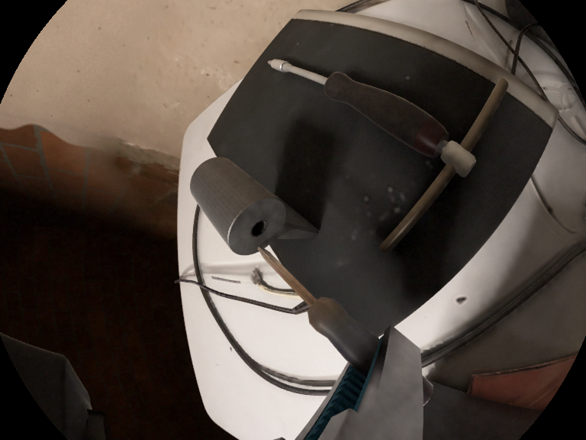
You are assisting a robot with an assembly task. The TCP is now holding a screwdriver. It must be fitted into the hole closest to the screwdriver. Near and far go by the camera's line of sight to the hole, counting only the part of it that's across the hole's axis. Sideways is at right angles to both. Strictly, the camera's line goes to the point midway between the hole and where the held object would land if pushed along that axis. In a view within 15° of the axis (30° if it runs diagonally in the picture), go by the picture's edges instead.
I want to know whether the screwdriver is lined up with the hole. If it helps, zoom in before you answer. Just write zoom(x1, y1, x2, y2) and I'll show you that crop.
zoom(220, 200, 320, 300)
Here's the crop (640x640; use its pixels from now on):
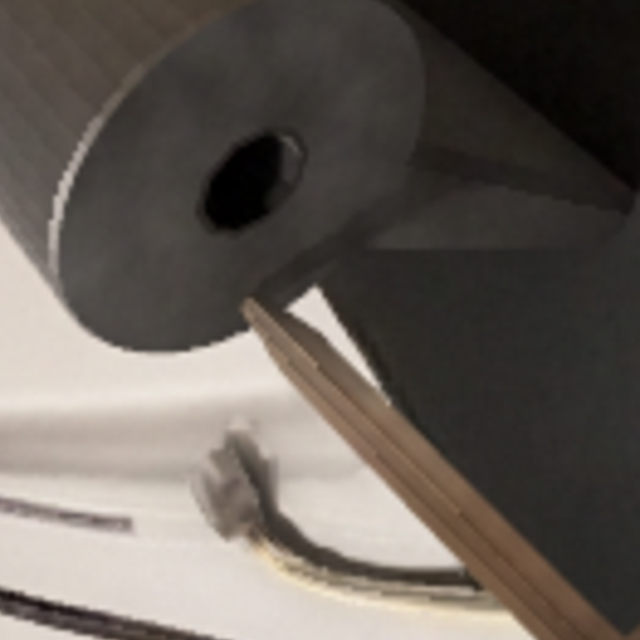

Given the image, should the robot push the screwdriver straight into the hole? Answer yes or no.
No. Swing the screwdriver's back end 6° to the near side, pivoting on its leading end. Move the screwdriver 6 mm right and 9 mm to the near side. Then guide it straight in.

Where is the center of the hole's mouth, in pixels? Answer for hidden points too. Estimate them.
(252, 182)

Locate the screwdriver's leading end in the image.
(248, 298)

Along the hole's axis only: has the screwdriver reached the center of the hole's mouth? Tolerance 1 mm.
Yes

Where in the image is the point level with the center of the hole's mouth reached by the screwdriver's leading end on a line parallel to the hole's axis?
(247, 296)

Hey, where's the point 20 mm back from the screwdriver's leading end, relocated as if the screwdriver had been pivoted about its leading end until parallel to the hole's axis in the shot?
(425, 486)
